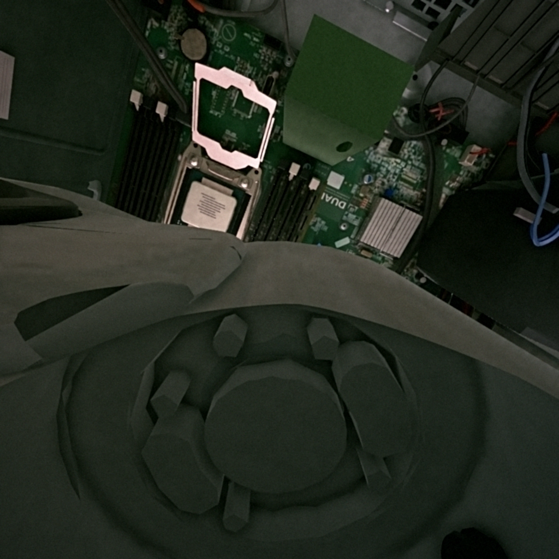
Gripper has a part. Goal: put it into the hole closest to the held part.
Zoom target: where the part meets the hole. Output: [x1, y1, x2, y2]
[260, 90, 420, 250]
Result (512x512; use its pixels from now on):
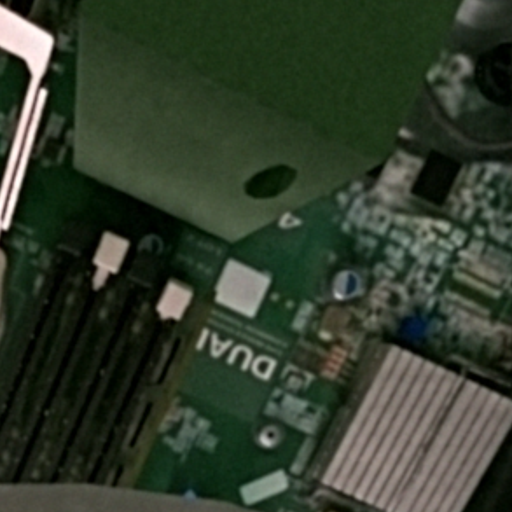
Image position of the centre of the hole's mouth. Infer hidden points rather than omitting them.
(268, 183)
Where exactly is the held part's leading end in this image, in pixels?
(201, 298)
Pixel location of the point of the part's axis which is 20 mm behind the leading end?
(157, 397)
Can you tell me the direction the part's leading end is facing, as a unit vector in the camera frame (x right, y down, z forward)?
[0.40, -0.90, -0.18]
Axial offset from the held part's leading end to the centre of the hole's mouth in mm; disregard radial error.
23.4 mm
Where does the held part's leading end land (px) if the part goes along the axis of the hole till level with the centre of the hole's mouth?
(257, 174)
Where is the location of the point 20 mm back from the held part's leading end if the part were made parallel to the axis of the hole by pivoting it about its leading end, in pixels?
(156, 397)
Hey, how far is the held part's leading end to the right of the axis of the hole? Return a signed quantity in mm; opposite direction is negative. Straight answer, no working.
-2.6
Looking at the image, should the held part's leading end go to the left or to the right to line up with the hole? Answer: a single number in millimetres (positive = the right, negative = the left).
+2.6
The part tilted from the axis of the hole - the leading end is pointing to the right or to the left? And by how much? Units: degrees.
0°
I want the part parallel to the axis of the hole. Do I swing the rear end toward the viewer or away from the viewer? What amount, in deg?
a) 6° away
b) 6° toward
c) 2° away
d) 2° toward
a
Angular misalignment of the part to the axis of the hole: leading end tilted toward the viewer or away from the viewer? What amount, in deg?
6° away
